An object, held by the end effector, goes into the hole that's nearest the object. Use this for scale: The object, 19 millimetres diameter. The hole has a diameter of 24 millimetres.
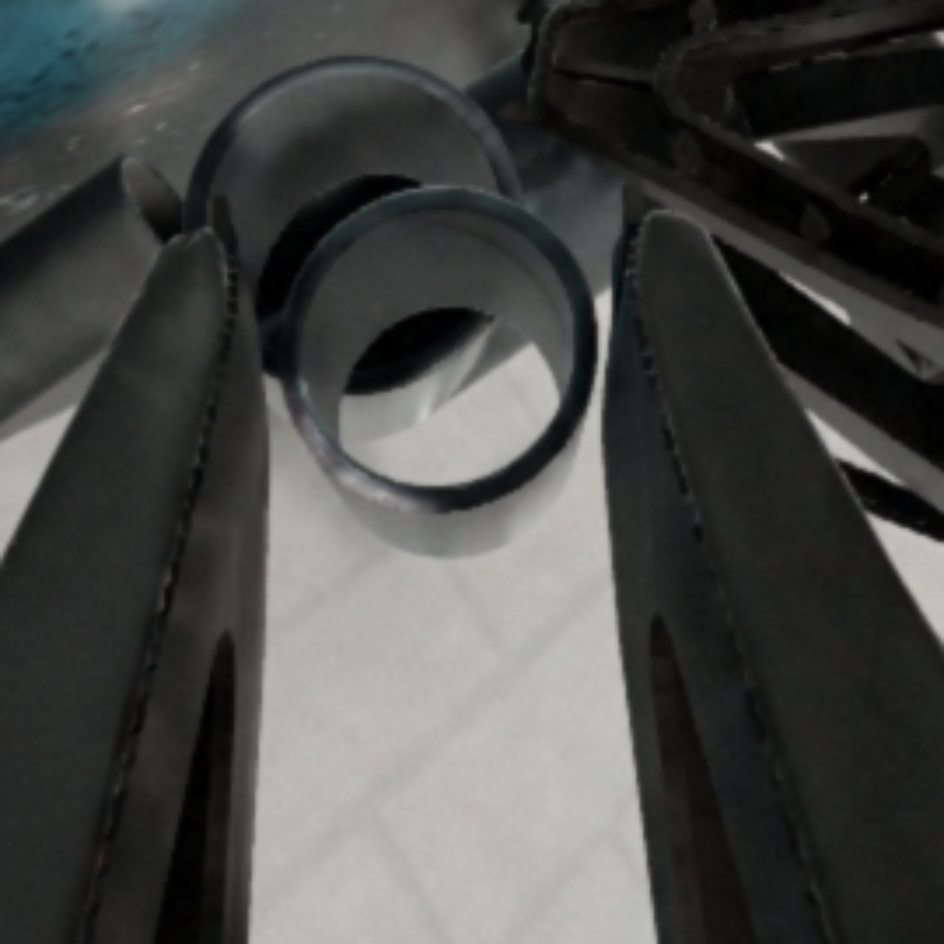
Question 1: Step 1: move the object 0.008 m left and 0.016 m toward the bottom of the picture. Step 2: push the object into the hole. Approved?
Not yet. That move goes the wrong way. Tilt the object's rear end 5 deg right and 6 deg toward the bottom of the picture, pivoting on its leading end. Move the object 0.008 m left and 0.016 m toward the top of the picture. Then guide it straight in.
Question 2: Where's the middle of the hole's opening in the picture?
(354, 215)
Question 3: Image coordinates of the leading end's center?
(450, 419)
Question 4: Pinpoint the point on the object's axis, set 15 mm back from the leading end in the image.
(442, 373)
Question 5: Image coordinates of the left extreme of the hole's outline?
(203, 213)
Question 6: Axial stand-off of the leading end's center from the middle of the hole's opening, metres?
Hard to tell from nearly end-on: probably 0.004 to 0.017 m. A look from the side would help.
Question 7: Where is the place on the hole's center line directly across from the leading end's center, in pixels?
(353, 199)
